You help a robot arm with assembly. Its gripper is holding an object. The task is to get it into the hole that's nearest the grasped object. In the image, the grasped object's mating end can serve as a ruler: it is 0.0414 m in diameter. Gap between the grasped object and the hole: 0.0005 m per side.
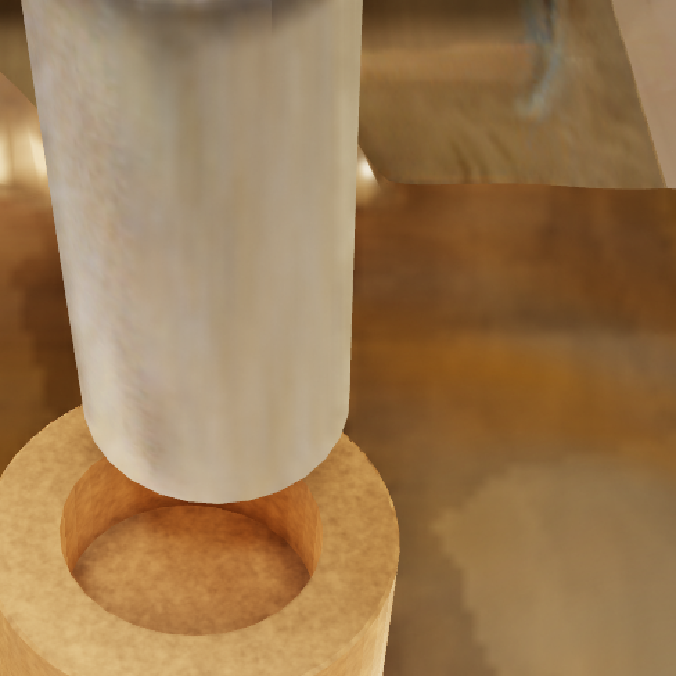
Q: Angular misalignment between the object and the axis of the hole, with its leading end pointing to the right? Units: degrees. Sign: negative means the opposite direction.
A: +1
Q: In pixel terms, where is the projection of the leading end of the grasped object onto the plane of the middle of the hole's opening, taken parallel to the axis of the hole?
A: [213, 500]
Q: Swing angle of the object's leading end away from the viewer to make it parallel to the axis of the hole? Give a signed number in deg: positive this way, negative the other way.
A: -6
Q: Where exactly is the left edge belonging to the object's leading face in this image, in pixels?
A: [81, 396]
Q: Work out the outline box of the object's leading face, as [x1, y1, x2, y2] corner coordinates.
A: [83, 294, 349, 506]
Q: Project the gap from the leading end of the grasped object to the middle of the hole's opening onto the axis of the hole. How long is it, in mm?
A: 25 mm
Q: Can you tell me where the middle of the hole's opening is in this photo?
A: [191, 528]
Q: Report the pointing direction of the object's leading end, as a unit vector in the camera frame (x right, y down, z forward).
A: [0.00, 0.61, 0.79]
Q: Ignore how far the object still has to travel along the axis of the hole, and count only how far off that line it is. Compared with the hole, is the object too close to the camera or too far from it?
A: Too far
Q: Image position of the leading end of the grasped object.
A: [216, 396]
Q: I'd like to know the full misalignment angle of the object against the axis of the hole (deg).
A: 6°
